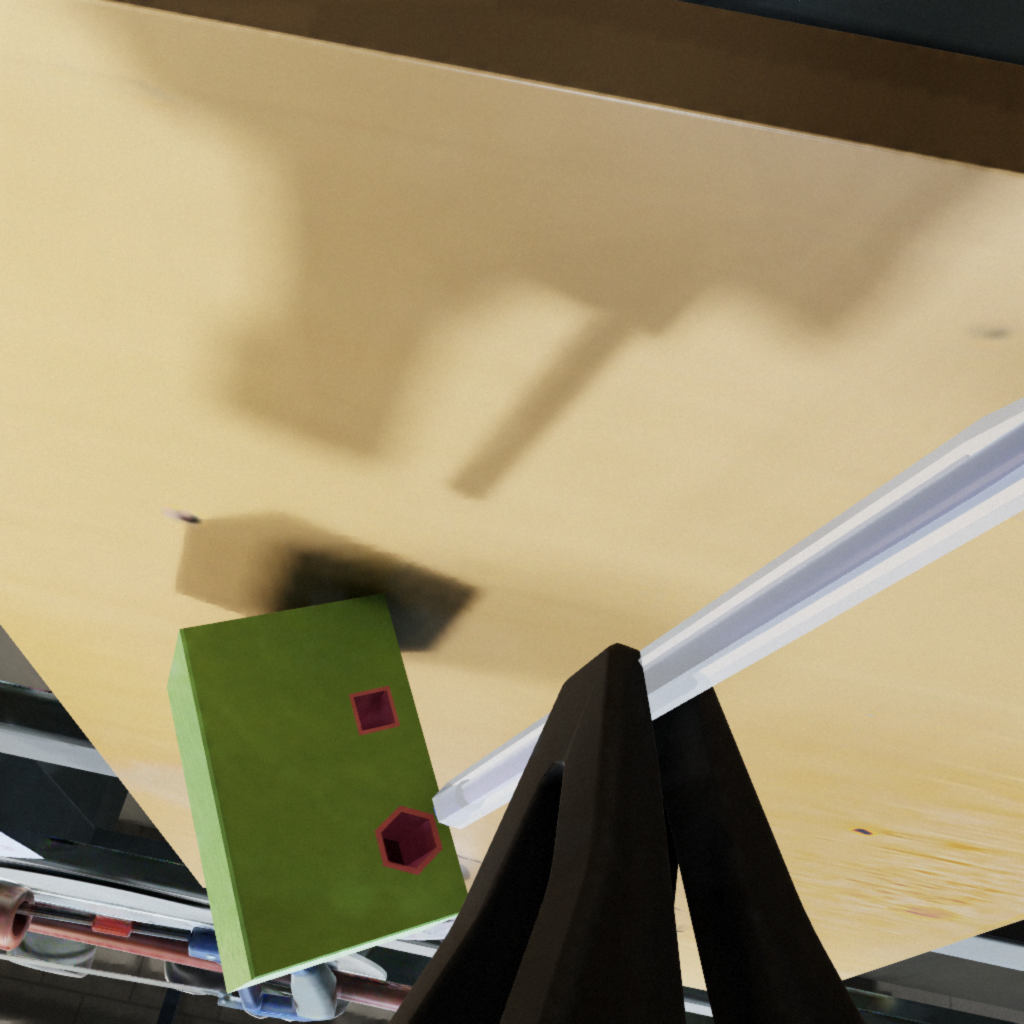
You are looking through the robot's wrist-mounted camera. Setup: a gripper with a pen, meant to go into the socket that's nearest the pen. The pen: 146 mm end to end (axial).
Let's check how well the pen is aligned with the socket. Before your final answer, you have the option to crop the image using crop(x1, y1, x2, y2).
crop(300, 660, 570, 930)
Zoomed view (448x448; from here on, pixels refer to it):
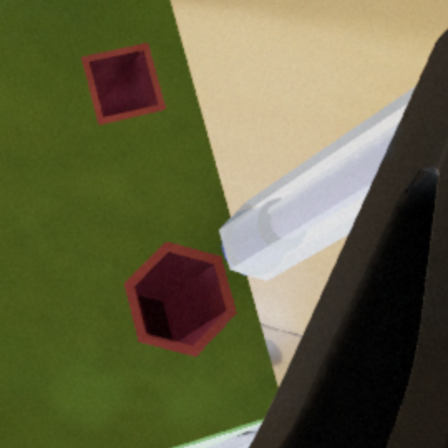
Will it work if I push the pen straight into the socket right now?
Not yet. Swing the pen's tail end 4° to the left, pivoting on its leading end. Move the pen 1.8 mm to the right and 1.4 mm toward the top of the picture. Then push it straight in.
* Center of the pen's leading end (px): (251, 248)
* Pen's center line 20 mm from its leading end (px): (326, 201)
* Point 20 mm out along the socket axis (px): (226, 266)
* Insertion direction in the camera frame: [-0.33, 0.44, 0.84]
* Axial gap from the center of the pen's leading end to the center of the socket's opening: 36.1 mm
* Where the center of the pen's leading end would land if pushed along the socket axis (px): (165, 309)
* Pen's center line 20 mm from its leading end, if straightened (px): (312, 205)
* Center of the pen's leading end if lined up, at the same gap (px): (268, 236)
